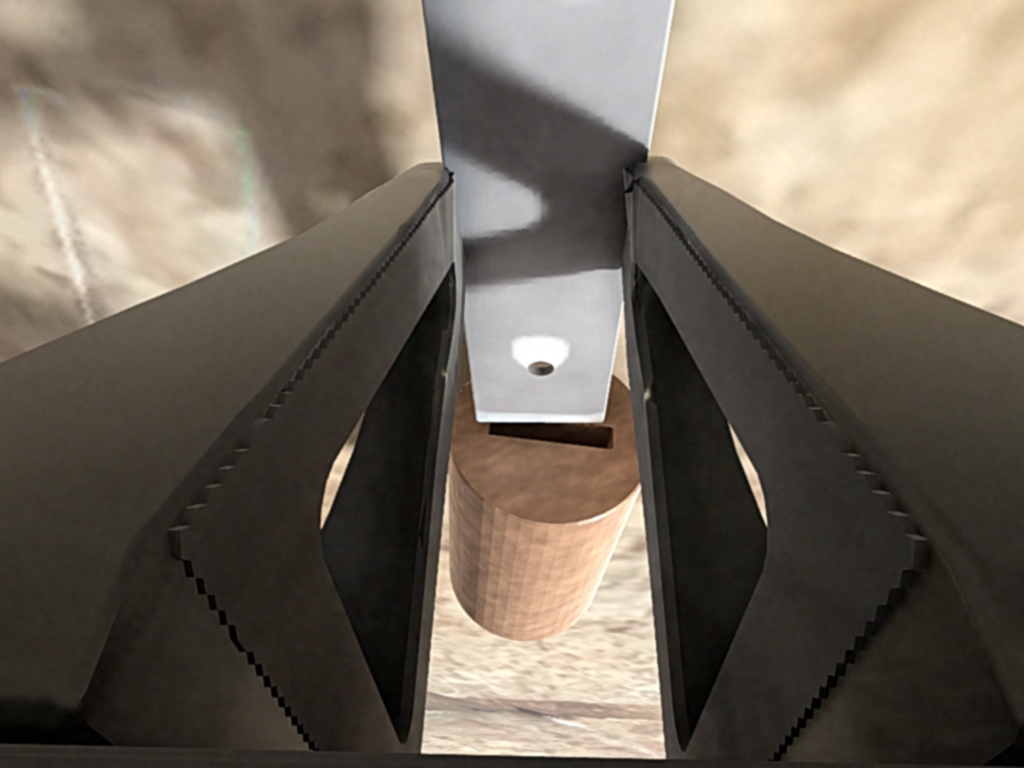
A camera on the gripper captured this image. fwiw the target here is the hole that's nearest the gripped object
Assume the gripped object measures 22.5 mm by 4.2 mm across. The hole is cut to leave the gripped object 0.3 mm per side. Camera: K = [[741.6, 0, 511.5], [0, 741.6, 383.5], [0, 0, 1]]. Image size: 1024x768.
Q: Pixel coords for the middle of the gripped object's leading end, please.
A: (539, 412)
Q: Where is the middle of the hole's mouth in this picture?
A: (550, 430)
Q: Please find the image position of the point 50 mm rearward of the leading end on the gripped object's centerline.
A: (543, 208)
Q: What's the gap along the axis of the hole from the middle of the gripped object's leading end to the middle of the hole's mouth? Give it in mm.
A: 5.5 mm
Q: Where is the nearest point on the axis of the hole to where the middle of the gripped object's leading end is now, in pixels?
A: (554, 414)
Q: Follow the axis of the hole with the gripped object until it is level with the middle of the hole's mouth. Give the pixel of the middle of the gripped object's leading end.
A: (536, 429)
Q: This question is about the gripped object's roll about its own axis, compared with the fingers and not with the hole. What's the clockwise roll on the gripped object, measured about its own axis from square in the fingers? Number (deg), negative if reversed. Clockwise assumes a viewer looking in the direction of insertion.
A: -0.3
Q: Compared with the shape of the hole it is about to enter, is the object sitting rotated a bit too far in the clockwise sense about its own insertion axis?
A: No
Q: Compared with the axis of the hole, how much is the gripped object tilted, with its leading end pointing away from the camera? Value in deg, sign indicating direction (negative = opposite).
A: 4.7
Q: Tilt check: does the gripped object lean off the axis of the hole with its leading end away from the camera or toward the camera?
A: away
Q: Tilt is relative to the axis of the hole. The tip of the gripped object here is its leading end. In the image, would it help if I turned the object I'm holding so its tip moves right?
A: No
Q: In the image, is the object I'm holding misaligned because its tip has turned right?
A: Yes
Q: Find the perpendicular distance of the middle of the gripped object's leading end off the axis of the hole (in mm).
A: 2.6 mm
